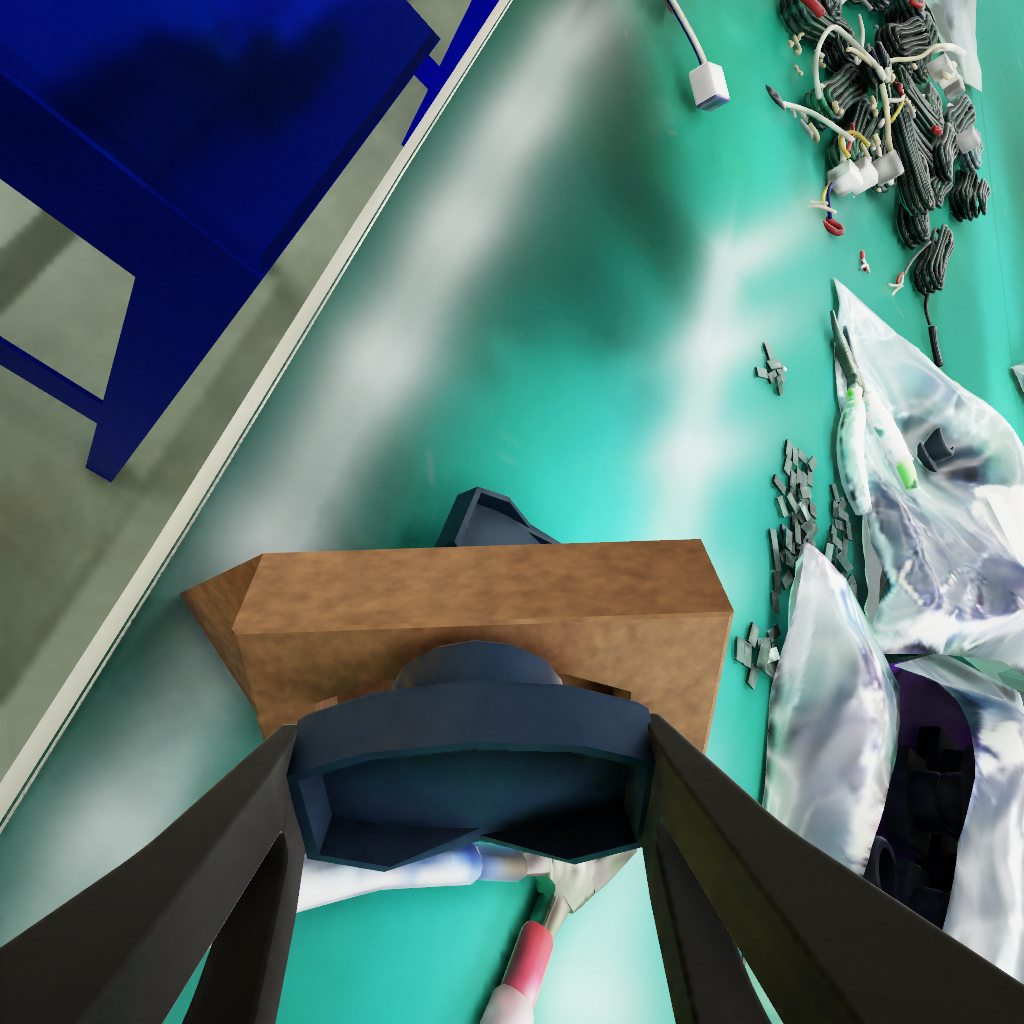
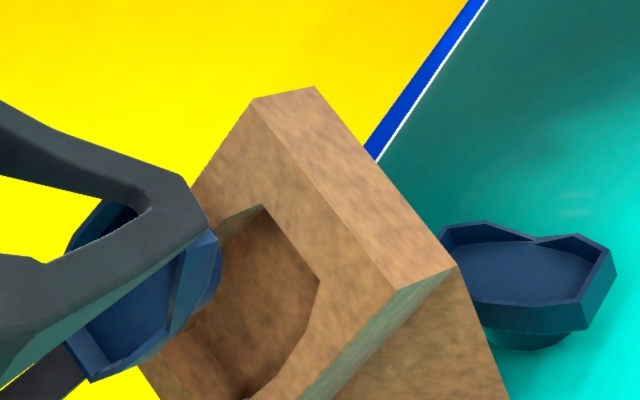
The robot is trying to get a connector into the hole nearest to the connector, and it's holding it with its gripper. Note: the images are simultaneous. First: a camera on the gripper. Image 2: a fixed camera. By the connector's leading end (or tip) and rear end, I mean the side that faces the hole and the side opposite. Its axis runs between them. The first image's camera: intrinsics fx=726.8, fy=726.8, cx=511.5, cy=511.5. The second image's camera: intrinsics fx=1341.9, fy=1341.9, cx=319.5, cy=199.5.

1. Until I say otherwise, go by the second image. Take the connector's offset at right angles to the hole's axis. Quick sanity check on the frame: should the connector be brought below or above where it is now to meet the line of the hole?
Below
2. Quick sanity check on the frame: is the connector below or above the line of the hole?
Above
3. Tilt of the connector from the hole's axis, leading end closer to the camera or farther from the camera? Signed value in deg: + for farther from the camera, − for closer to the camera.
0
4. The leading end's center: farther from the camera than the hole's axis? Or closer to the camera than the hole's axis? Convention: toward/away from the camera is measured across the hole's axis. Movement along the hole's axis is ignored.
Farther
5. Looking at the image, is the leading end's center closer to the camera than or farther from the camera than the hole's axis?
Farther
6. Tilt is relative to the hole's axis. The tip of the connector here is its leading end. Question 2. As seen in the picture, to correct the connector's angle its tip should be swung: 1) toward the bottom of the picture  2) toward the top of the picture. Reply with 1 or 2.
1
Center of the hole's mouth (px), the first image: (475, 741)
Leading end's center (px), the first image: (477, 687)
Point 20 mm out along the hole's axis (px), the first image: (475, 841)
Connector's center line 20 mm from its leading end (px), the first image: (476, 791)
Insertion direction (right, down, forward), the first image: [-0.04, -0.54, 0.84]
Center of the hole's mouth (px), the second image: (231, 314)
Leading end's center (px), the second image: (185, 260)
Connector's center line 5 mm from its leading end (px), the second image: (170, 265)
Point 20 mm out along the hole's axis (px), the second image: (169, 338)
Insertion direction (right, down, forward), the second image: [0.64, -0.20, 0.75]
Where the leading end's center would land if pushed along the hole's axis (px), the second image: (193, 257)
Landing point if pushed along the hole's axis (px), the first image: (477, 675)
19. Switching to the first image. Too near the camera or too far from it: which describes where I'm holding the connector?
Too near the camera.
